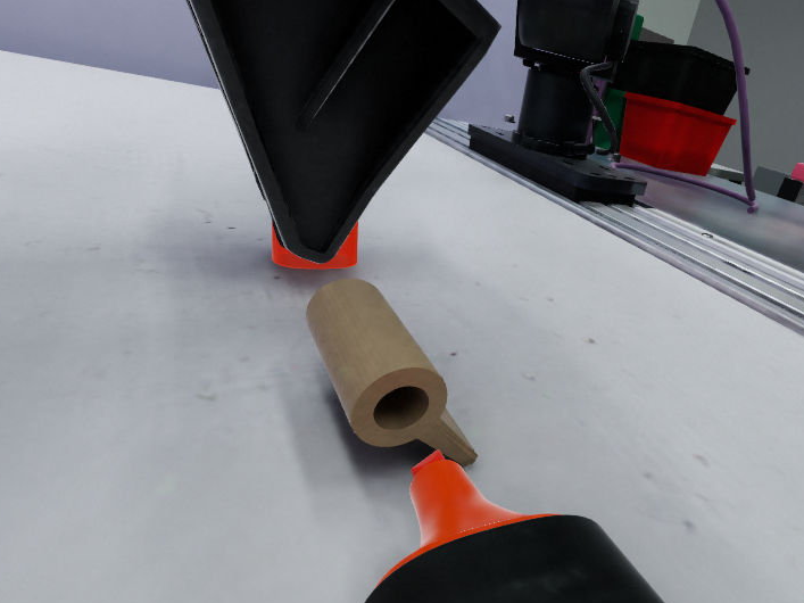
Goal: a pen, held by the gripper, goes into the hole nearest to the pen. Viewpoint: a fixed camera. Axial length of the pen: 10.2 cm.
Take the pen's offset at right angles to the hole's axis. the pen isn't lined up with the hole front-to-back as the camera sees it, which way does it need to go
forward, toward the camera
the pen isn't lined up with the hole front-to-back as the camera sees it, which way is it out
back, away from the camera
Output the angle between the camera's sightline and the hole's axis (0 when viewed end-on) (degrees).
43°
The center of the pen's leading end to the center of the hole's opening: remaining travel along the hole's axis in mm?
10.9 mm
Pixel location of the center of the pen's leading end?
(426, 459)
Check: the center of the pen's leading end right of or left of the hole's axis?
left
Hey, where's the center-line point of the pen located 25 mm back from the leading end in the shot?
(487, 576)
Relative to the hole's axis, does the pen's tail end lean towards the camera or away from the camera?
towards
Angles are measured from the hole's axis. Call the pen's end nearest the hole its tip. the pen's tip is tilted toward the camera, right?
no
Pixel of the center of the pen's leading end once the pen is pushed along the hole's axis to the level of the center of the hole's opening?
(402, 416)
